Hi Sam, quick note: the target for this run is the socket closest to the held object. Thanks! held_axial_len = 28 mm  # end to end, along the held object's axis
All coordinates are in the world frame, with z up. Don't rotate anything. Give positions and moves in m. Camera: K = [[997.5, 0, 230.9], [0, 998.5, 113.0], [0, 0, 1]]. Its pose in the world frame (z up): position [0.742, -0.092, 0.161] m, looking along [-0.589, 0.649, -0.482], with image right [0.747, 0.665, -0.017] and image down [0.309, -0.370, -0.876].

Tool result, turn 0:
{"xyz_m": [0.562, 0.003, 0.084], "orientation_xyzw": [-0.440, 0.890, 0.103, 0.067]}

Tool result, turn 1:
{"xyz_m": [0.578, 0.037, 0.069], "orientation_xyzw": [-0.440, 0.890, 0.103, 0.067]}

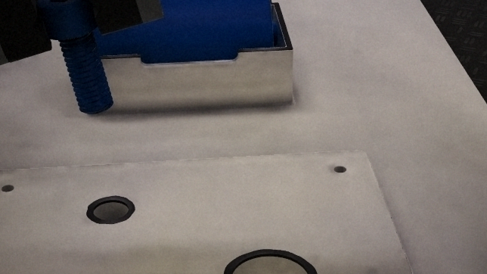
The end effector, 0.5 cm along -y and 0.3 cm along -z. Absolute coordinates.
[0.578, 0.032, 0.066]
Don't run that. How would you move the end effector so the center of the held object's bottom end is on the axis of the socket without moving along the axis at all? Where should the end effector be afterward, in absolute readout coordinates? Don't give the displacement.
[0.572, 0.043, 0.069]
